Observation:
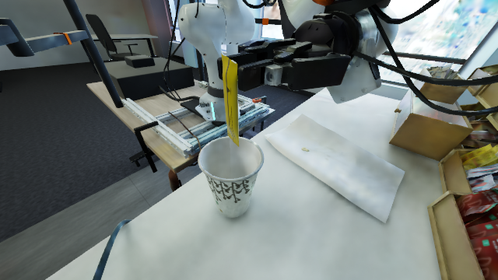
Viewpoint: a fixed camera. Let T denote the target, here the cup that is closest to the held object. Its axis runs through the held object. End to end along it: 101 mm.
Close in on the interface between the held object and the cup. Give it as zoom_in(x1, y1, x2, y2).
zoom_in(150, 20, 340, 210)
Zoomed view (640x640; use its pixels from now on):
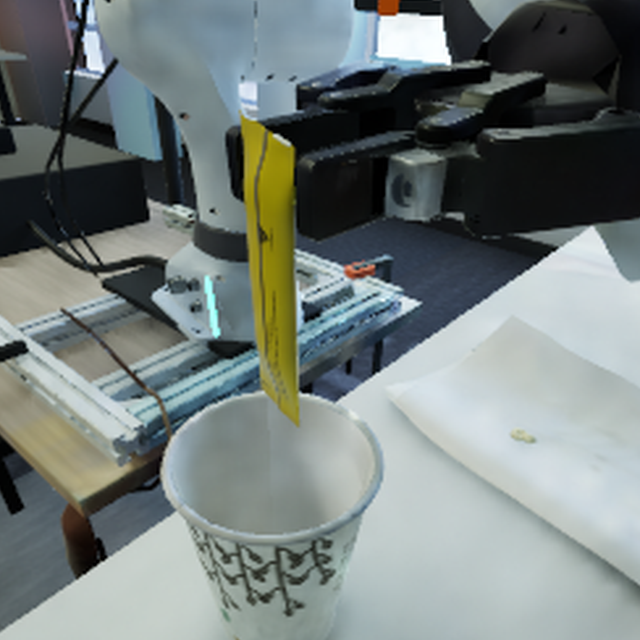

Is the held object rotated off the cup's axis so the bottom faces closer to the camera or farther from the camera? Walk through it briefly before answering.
Bottom at (279, 408)
50 mm back along its center line: (272, 292)
If it were straight, that would be at (276, 289)
The difference has a component of 3.3 px closer to the camera
At about 1.3 px/mm, that's 3.3 / 1.3 = 2.5 mm
Its upper end leans asin(2.5 / 50) = 3° that way, so its bottom points farther from the camera
Final answer: farther
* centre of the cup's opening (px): (275, 454)
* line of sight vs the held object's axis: 50°
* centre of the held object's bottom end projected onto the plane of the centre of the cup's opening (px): (279, 448)
